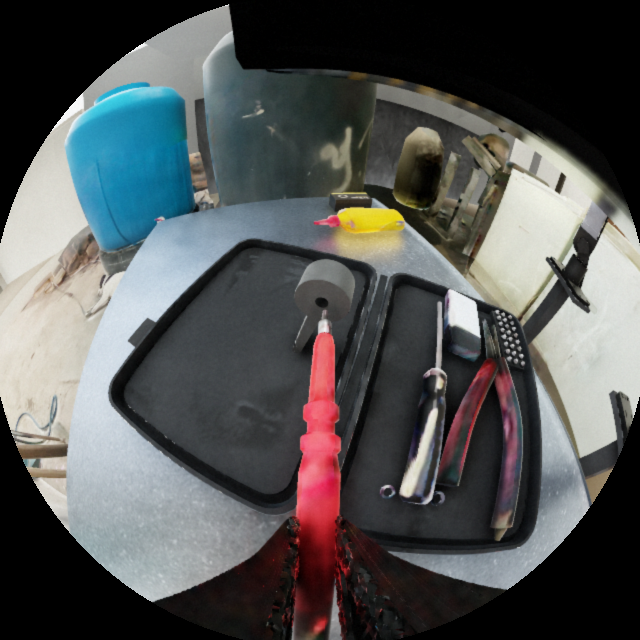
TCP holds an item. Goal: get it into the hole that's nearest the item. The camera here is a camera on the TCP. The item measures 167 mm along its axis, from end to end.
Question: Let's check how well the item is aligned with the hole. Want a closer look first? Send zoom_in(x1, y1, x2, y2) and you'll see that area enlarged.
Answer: zoom_in(290, 270, 390, 370)
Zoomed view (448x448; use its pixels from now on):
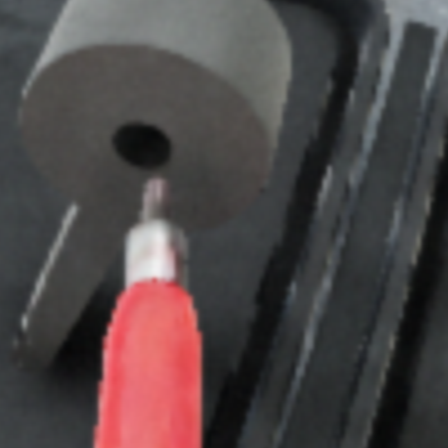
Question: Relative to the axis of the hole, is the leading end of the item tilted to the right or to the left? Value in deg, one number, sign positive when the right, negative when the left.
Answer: -11
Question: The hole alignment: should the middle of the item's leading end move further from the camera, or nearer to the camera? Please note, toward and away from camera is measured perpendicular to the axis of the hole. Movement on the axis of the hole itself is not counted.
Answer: Nearer
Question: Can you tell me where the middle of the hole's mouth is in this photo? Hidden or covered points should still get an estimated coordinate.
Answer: (142, 146)
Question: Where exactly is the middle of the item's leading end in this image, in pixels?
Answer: (158, 185)
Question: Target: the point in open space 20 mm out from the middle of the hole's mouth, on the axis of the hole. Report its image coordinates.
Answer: (101, 268)
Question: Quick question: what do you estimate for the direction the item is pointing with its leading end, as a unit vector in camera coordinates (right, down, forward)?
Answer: [0.04, -0.75, 0.66]
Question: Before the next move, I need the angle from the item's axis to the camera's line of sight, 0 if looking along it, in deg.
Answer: 46
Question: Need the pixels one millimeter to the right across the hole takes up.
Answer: 8.2
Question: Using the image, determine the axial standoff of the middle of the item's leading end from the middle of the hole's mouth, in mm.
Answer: 4
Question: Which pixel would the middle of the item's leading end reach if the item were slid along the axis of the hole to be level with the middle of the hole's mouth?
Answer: (164, 166)
